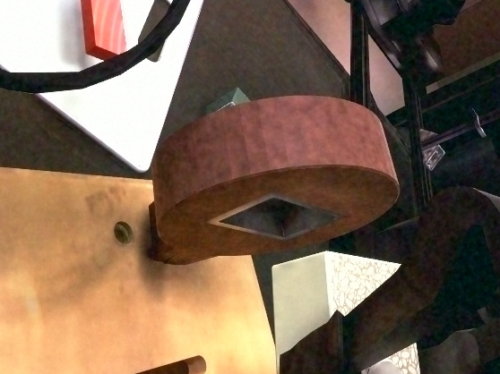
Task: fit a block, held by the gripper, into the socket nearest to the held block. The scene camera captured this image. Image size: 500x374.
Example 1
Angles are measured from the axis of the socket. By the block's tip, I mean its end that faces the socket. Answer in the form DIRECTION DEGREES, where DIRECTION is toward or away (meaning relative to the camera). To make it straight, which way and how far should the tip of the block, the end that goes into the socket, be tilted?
away 2
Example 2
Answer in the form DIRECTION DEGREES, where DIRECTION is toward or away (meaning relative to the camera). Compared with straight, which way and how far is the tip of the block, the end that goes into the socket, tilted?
toward 2
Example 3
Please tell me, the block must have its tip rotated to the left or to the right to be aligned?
To the left.
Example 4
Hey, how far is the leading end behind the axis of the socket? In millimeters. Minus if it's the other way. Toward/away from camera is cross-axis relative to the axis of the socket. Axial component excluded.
-13
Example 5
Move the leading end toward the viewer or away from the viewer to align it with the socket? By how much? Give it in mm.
Away, 13 mm
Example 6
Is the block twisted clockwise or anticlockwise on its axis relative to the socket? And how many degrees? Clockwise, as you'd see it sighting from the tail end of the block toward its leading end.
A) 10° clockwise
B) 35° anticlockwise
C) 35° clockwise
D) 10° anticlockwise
D
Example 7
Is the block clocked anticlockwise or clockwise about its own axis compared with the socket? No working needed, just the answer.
Anticlockwise
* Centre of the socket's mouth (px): (279, 219)
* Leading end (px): (339, 264)
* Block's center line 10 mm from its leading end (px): (342, 298)
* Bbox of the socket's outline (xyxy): [217, 197, 336, 237]
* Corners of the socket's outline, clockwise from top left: (217, 221), (273, 197), (336, 217), (284, 237)
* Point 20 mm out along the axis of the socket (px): (290, 277)
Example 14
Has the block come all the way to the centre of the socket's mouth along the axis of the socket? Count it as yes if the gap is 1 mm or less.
No
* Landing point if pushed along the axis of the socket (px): (324, 197)
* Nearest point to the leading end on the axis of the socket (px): (291, 283)
